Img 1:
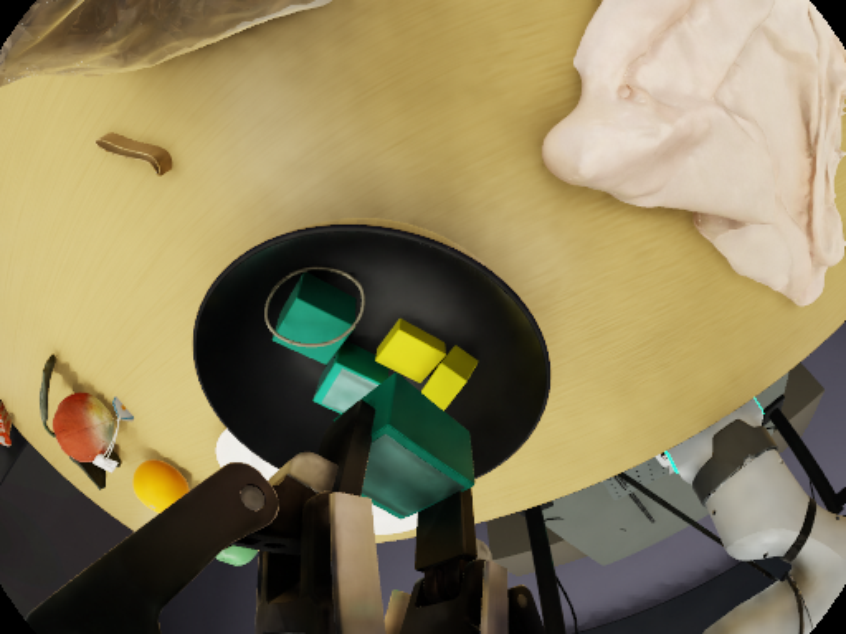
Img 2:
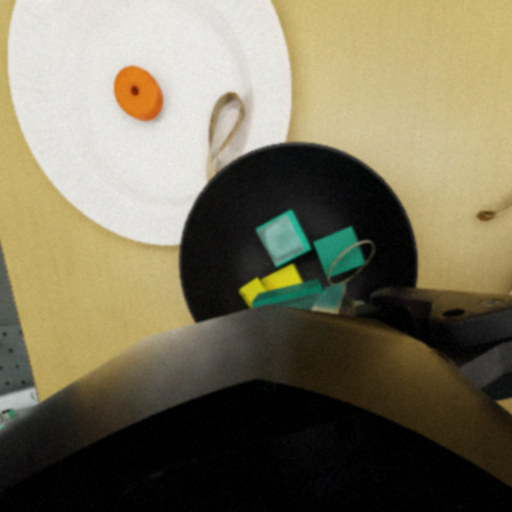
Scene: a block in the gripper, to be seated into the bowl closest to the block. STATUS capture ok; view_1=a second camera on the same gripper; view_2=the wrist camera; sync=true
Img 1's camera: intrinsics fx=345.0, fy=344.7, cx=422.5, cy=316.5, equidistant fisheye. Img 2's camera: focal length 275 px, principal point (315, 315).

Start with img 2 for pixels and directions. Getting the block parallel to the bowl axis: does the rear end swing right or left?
Left
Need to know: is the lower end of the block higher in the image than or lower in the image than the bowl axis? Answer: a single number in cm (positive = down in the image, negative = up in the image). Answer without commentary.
2.23
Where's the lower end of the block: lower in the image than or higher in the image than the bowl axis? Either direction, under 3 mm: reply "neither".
Lower
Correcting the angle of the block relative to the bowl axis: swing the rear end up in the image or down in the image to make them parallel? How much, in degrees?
Up, 2°
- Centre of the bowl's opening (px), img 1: (362, 410)
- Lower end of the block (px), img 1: (401, 426)
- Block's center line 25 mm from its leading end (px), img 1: (395, 477)
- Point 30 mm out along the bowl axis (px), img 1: (353, 465)
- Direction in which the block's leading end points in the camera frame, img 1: [0.03, -0.45, 0.89]
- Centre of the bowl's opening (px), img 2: (296, 275)
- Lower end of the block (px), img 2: (294, 312)
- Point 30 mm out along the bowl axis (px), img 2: (291, 280)
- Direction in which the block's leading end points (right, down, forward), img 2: [-0.06, -0.26, 0.96]
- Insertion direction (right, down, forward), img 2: [0.04, -0.24, 0.97]
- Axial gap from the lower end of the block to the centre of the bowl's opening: 1.86 cm
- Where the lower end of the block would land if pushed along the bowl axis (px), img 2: (297, 306)
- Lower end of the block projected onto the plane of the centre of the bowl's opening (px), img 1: (403, 393)
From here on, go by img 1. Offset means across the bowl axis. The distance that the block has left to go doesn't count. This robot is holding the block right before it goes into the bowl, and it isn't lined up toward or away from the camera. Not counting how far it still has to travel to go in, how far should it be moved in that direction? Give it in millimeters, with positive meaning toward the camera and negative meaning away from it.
-14.7 mm
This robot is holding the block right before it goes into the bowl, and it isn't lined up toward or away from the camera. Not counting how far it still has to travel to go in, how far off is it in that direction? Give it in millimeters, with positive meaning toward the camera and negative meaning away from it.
+14.7 mm
